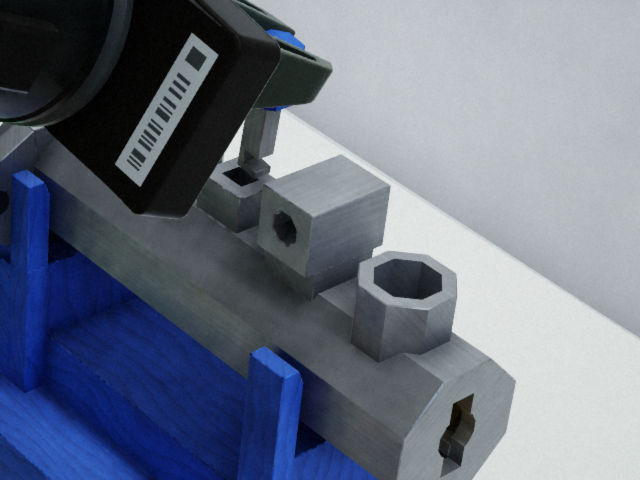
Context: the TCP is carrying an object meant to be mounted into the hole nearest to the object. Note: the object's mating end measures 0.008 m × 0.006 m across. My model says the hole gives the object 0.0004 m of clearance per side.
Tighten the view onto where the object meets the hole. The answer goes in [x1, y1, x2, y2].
[170, 80, 320, 230]
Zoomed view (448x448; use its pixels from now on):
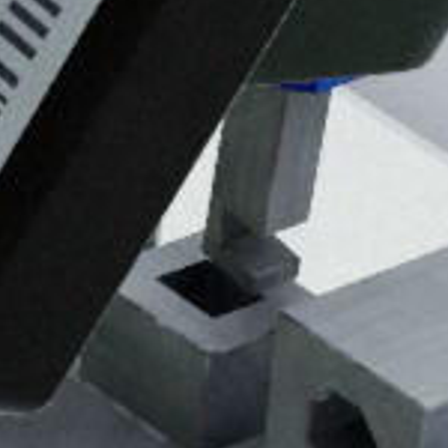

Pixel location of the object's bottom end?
(249, 265)

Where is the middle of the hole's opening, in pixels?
(210, 288)

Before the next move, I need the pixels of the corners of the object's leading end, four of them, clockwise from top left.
(198, 251), (247, 232), (300, 279), (250, 298)

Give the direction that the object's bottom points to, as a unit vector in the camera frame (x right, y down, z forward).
[-0.16, 0.76, 0.63]

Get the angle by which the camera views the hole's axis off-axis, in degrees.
58.9°

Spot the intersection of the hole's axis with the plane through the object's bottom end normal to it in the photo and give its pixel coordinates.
(213, 260)

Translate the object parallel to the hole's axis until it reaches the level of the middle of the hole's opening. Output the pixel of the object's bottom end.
(246, 293)

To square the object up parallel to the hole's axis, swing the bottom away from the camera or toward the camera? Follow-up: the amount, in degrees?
toward, 7.0°

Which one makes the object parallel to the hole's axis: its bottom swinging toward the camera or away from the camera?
toward
